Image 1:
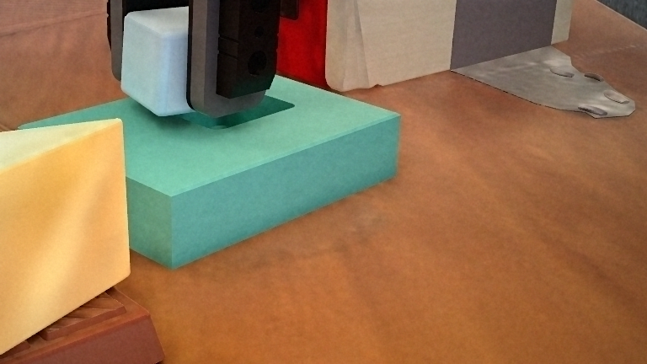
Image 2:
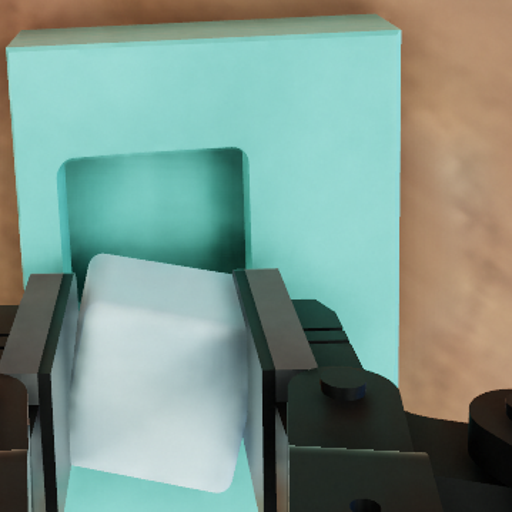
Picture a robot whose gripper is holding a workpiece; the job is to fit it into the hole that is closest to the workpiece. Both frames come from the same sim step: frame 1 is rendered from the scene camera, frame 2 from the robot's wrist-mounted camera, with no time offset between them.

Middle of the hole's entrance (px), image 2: (155, 246)
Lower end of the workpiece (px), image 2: (154, 335)
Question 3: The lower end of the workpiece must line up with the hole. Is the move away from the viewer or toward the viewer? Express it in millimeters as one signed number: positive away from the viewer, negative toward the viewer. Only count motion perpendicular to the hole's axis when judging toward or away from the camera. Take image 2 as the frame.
-13.2
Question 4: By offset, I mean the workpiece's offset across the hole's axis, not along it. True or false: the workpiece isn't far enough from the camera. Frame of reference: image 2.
False
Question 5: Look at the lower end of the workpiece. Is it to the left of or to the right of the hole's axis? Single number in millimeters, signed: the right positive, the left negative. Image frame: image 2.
-0.2
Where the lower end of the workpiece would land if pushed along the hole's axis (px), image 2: (154, 323)
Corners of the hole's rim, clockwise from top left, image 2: (54, 154), (249, 146), (254, 335), (67, 340)
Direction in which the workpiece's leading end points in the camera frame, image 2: [0.05, -0.20, 0.98]
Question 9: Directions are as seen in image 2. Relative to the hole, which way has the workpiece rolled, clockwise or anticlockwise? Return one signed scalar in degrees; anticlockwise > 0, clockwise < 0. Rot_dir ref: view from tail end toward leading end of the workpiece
-14
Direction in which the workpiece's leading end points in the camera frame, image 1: [-0.06, 0.92, 0.38]
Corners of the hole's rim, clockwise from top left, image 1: (141, 103), (224, 81), (298, 105), (216, 131)
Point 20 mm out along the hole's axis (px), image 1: (221, 34)
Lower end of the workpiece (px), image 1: (182, 98)
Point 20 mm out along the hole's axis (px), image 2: (155, 296)
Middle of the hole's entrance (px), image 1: (220, 104)
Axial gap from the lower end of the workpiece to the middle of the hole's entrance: 4.4 mm
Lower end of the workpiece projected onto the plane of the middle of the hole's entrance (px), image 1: (183, 114)
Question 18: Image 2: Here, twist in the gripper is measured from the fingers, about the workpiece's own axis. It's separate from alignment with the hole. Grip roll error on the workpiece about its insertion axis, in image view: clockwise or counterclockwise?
clockwise
